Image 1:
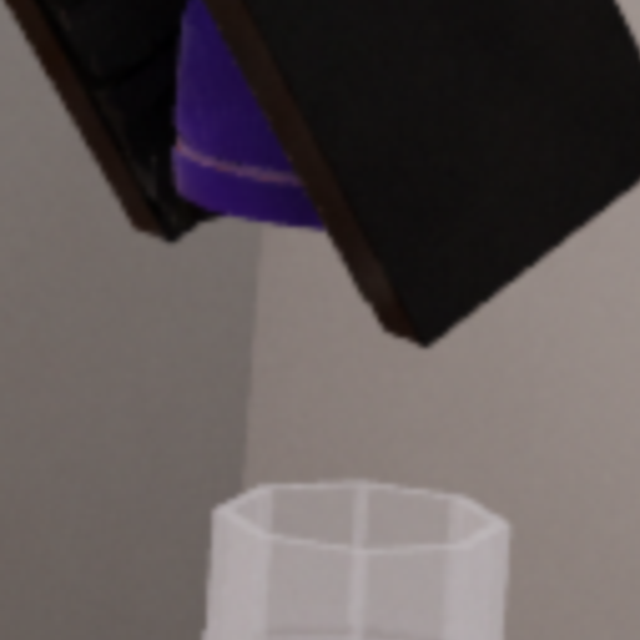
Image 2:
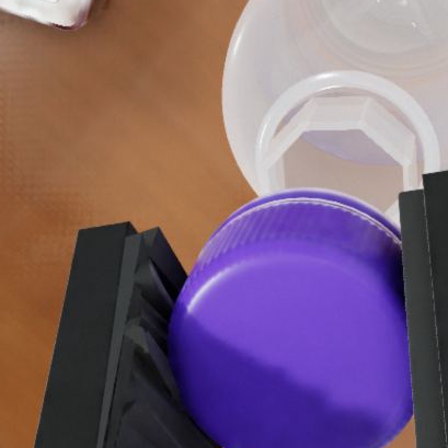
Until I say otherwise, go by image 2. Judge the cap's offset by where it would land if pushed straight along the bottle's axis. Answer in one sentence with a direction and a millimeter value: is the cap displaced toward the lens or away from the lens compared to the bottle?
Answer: It is displaced 3 mm away from the lens.

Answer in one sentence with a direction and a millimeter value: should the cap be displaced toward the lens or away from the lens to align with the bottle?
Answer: It should be displaced 3 mm toward the lens.
